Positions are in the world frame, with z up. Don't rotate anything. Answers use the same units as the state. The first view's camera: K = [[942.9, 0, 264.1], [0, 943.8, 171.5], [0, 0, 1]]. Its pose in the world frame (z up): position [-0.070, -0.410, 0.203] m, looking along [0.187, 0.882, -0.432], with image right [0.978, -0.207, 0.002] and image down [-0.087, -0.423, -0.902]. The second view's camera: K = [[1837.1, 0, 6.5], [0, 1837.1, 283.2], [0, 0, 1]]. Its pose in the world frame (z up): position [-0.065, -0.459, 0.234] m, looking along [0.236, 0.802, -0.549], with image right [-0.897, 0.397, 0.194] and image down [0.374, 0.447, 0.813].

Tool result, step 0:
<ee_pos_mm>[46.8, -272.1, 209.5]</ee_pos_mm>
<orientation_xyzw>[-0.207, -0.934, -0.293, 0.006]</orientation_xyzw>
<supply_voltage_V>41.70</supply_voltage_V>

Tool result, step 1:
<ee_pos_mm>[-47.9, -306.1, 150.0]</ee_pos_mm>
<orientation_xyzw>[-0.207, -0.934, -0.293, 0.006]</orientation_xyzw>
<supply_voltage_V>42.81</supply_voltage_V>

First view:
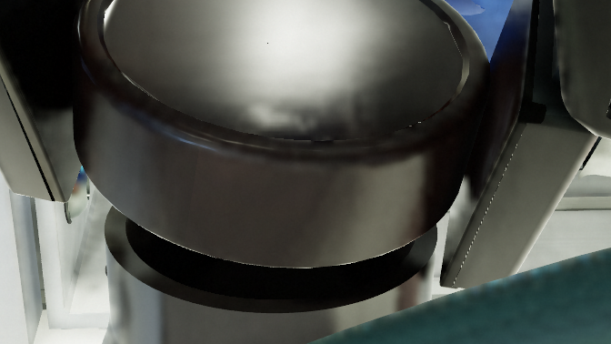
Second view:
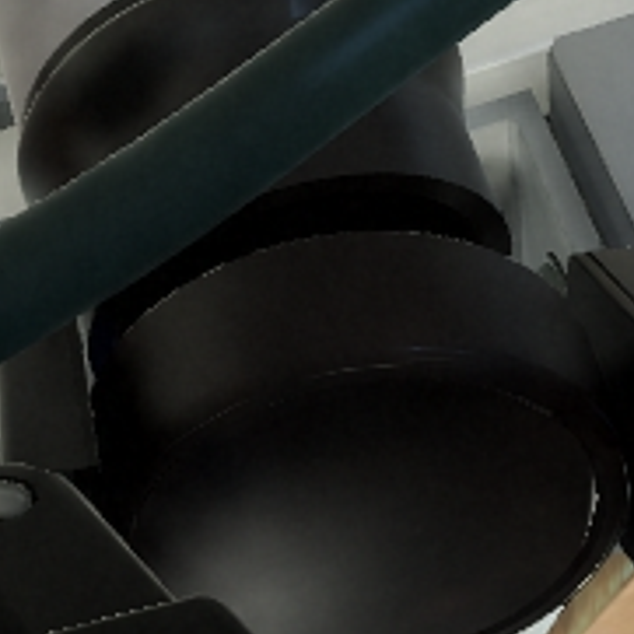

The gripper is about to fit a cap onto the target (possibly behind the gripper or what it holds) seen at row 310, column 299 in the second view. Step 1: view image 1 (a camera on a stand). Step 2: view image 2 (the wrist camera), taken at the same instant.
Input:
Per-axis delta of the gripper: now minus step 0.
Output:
[-94.7, -34.0, -59.5]
